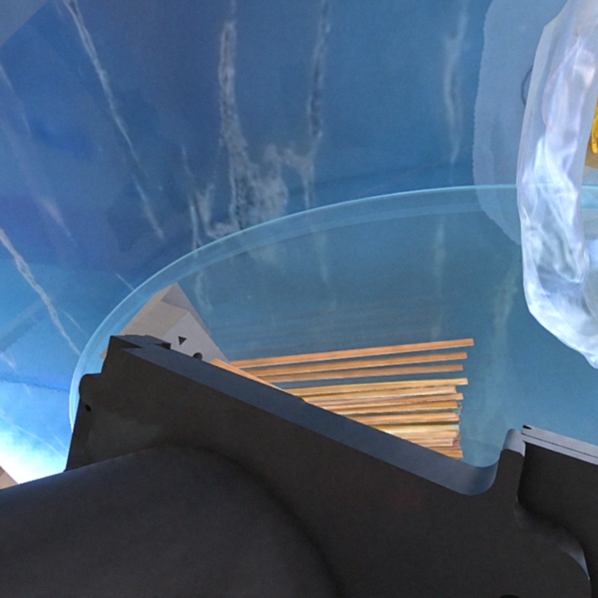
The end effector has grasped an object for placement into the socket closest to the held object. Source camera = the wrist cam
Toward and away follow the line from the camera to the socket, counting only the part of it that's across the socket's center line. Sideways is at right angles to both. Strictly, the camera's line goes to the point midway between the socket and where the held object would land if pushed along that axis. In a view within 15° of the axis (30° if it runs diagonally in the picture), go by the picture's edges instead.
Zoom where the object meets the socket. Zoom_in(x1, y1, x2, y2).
zoom_in(160, 280, 260, 380)
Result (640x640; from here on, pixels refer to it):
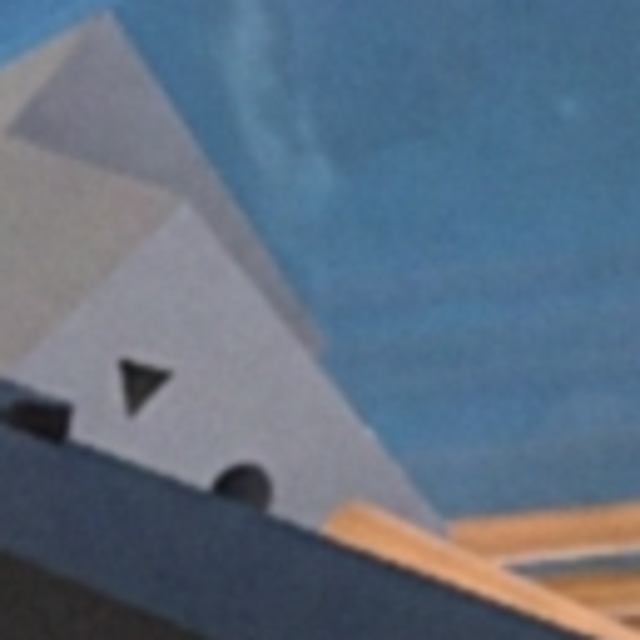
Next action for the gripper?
Shift the object 1.6 mm down in the image and 3.2 mm farther from the camera. Then push it straight in.
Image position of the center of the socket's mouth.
(239,498)
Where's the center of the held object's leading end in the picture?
(348,534)
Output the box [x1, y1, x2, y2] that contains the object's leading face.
[317, 500, 378, 568]
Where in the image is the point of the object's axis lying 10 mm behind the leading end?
(403,561)
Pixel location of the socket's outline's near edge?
(211,484)
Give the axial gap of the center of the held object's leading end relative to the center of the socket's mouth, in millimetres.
24.3
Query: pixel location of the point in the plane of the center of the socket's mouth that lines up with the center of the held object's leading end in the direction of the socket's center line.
(225,474)
